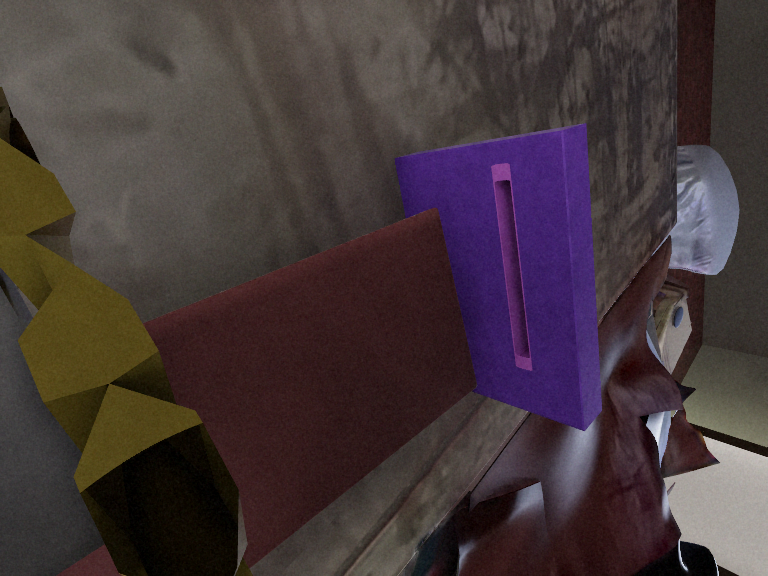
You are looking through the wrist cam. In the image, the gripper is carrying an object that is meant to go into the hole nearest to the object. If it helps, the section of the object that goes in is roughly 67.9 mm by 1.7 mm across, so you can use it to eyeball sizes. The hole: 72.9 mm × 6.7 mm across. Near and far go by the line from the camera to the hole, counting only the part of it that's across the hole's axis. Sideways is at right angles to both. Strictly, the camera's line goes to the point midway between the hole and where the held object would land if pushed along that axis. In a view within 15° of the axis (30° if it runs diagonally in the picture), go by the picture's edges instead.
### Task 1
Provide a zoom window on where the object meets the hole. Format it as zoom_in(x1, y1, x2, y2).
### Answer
zoom_in(240, 70, 600, 430)
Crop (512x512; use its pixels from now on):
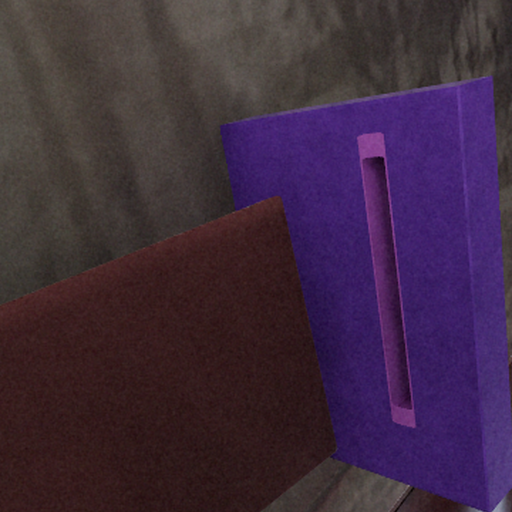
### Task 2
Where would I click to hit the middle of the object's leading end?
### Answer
(311, 330)
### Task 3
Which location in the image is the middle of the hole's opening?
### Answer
(388, 290)
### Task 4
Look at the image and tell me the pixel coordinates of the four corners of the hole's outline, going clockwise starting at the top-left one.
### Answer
(361, 158), (384, 156), (412, 410), (392, 405)
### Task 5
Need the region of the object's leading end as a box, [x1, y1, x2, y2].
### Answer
[280, 195, 338, 449]
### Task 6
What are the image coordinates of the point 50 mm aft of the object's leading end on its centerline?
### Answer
(147, 428)
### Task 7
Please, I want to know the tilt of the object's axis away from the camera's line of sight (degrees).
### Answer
49°
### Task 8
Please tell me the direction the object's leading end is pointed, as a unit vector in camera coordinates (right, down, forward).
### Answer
[0.74, -0.37, 0.55]
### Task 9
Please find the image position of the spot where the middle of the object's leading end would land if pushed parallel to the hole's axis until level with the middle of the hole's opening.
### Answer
(384, 285)
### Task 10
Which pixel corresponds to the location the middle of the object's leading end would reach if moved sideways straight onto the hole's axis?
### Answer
(314, 336)
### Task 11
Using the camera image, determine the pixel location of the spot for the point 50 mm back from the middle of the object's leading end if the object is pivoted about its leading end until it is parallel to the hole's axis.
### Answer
(152, 426)
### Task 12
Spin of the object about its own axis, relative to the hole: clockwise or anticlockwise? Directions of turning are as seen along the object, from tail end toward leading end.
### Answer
Anticlockwise
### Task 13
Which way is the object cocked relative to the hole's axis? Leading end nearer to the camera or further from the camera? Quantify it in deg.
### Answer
Nearer, 2°
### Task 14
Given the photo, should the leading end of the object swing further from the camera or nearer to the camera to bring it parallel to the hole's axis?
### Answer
Further
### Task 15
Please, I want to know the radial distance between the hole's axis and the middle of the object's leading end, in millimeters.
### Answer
1.7 mm
